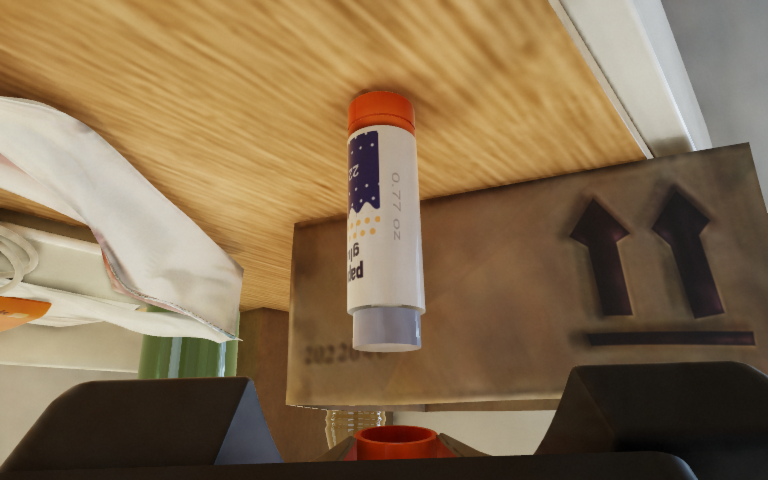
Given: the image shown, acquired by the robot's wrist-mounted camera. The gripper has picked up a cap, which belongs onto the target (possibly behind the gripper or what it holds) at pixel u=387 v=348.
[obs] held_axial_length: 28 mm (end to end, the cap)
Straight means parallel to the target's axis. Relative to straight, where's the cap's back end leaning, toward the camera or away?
It's leaning away from the camera.
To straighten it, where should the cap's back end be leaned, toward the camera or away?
It should be leaned toward the camera.
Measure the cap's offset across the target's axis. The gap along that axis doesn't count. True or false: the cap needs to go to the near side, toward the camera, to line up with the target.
True
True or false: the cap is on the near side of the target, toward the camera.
False
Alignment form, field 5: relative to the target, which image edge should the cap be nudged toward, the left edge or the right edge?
Left edge
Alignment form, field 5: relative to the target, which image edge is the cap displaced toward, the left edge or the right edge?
Right edge
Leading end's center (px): (396, 433)
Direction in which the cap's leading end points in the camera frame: [-0.01, -0.99, 0.17]
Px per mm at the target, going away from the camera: 0.4
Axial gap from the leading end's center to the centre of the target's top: 26 mm
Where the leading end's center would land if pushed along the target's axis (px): (395, 352)
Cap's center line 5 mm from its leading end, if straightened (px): (396, 450)
